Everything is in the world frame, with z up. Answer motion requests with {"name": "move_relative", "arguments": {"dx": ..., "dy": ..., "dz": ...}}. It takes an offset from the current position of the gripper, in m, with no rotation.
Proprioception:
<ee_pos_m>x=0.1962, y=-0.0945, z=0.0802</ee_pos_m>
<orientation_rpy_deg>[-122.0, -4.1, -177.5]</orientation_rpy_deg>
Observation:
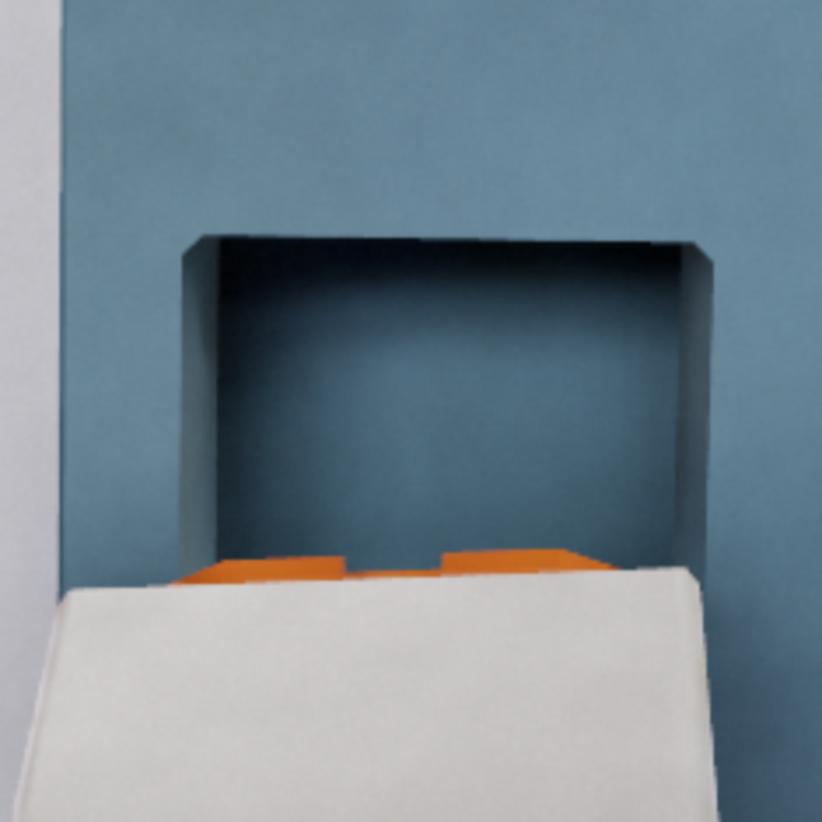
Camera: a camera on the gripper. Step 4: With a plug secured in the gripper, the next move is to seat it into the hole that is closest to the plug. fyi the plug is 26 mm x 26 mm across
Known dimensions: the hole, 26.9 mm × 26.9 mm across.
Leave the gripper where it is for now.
{"name": "move_relative", "arguments": {"dx": 0.0000, "dy": 0.0000, "dz": 0.0000}}
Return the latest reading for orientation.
[-122.0, -4.1, -177.5]
